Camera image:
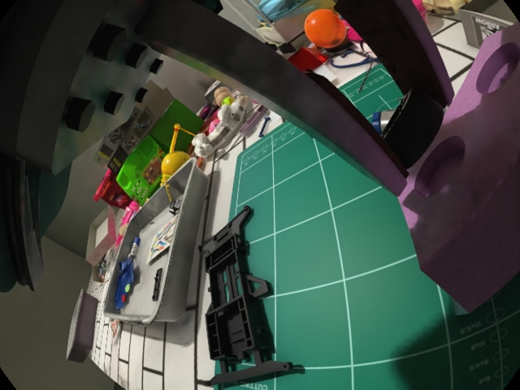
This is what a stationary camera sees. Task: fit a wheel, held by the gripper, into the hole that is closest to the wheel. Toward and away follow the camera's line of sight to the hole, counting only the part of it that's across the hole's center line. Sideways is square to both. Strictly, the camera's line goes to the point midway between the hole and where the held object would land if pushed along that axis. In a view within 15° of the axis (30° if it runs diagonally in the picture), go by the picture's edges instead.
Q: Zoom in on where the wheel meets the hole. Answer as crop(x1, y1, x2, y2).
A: crop(350, 80, 520, 250)
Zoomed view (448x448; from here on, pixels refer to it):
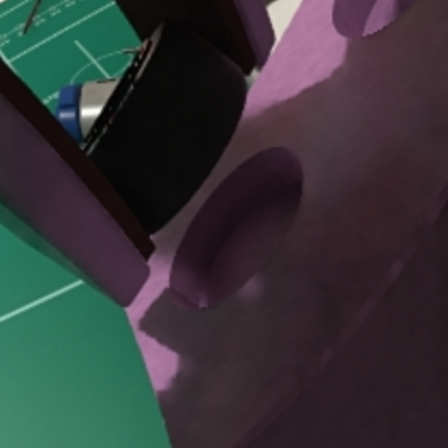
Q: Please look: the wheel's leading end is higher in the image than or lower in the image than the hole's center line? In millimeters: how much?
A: 2.7 mm higher
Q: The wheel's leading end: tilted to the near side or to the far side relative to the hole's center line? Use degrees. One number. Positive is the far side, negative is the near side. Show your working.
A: If it were straight, the wheel would be seen about 72° from end-on
It's seen about 78° from end-on
Its rear end leans 78 - 72 = 6° to the far side, so its leading end points to the near side
Answer: -6
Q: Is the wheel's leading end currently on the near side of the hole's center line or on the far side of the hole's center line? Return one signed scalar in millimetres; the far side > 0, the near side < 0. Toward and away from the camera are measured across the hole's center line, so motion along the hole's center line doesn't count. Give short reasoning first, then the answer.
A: Leading end at (191, 157), hole at (232, 225)
Gap along the axis ≈ 12.6 mm
Pushed straight in, it lands at (261, 225)
Its miss has a component of 22.1 px to the near side
Scale that way ≈ 3.45 px/mm
Offset = 22.1 / 3.45 = 6.4 mm
Answer: -6.4
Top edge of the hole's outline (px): (290, 148)
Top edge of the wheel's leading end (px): (244, 73)
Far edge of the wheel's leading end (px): (176, 146)
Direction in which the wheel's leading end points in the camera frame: [0.77, 0.59, -0.25]
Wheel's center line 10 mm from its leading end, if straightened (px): (127, 103)
